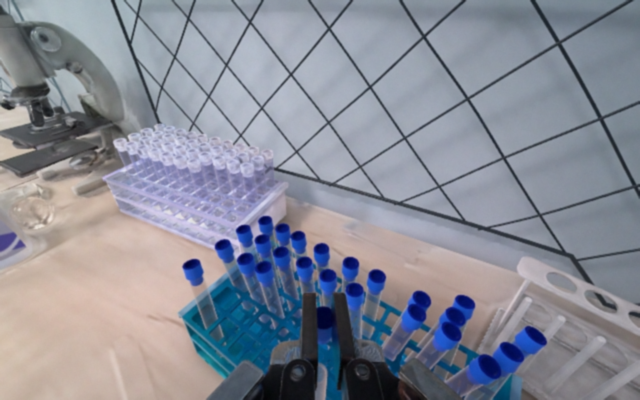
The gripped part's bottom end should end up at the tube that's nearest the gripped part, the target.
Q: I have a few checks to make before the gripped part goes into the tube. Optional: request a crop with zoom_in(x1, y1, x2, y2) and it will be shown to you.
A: zoom_in(250, 280, 360, 390)
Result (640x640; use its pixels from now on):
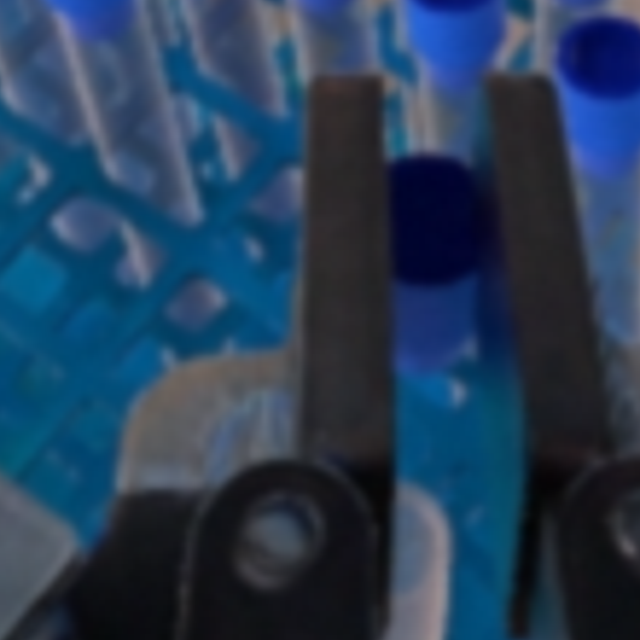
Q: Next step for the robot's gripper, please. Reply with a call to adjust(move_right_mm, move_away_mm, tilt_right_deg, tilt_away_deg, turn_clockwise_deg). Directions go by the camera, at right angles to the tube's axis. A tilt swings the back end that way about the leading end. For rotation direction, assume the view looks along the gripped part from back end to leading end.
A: adjust(-1.8, -7.7, 0, 0, 0)
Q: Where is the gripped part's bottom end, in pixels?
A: [419, 328]
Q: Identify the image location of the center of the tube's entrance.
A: [392, 541]
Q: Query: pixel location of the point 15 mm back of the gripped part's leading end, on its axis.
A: [425, 240]
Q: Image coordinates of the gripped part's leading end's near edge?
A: [417, 381]
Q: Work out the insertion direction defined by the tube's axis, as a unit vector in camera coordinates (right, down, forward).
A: [-0.02, 0.81, 0.59]
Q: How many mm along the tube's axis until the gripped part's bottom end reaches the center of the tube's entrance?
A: 27 mm
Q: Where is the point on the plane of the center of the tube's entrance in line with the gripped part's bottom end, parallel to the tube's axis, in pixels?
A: [413, 462]
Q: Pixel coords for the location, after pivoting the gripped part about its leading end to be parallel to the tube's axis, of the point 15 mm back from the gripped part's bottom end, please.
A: [424, 241]
